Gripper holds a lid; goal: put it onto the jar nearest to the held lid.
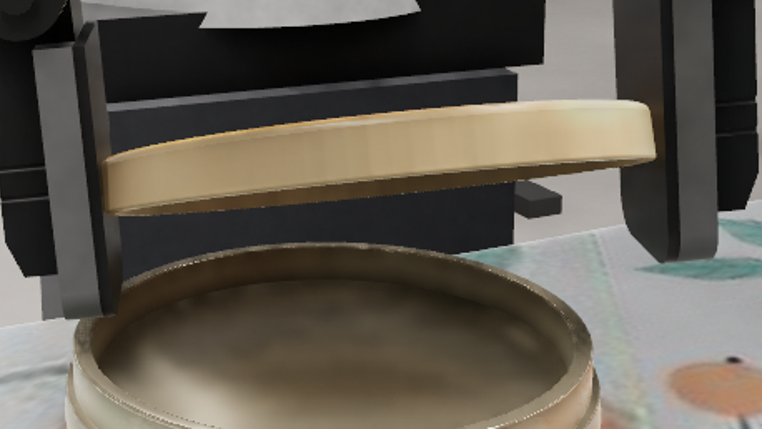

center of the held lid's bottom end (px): (375, 189)
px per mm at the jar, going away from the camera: 2.8
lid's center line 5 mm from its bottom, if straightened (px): (376, 154)
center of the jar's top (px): (329, 327)
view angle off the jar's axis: 67 degrees
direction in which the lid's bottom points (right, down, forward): [0.10, 0.99, -0.12]
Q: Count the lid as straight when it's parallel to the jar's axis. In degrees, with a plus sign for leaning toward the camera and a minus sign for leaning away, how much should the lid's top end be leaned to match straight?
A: +19°
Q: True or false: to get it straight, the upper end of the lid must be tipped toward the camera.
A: True
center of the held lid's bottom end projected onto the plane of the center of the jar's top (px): (375, 324)
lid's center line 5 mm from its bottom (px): (371, 153)
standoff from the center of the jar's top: 20 mm
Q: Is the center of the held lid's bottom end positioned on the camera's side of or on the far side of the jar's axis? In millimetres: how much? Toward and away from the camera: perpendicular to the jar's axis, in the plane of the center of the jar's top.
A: far side, 1 mm
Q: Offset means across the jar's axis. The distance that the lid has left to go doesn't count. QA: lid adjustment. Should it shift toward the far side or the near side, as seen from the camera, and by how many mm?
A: Near side, 1 mm
